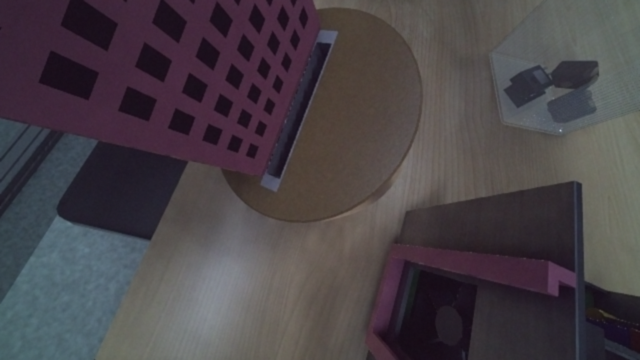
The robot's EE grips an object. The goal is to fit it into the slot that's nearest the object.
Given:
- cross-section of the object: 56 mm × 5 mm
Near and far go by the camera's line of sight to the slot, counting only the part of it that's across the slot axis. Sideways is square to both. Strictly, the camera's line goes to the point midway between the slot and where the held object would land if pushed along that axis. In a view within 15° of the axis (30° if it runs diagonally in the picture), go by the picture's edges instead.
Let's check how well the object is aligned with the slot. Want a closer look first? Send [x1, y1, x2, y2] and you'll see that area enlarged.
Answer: [150, 0, 400, 250]
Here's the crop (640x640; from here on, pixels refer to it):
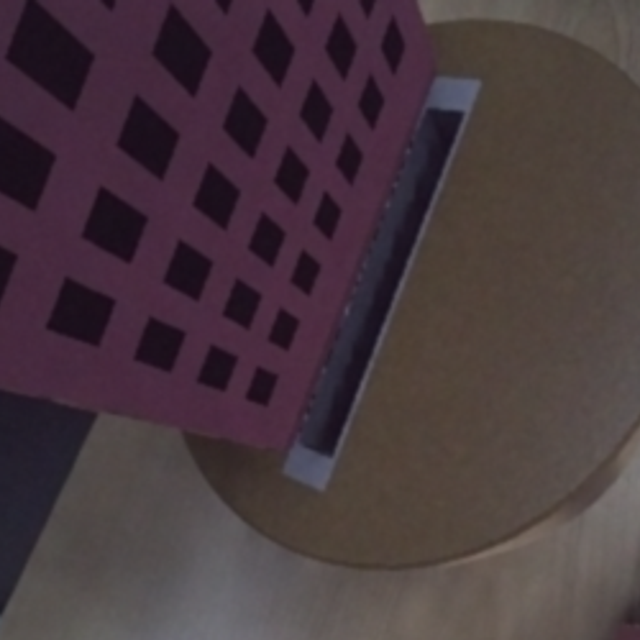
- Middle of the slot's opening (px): (380, 280)
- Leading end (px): (354, 260)
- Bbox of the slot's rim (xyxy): [296, 107, 466, 459]
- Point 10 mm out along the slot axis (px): (349, 246)
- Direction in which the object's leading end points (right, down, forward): [0.31, 0.12, 0.94]
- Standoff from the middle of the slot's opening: 10.3 mm
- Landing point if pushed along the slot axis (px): (386, 293)

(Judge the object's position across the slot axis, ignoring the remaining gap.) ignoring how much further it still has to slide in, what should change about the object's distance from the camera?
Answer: make it farther

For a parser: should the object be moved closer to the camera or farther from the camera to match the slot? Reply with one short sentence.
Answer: It should be moved farther from the camera.

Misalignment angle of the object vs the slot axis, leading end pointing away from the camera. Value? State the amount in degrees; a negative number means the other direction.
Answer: 1
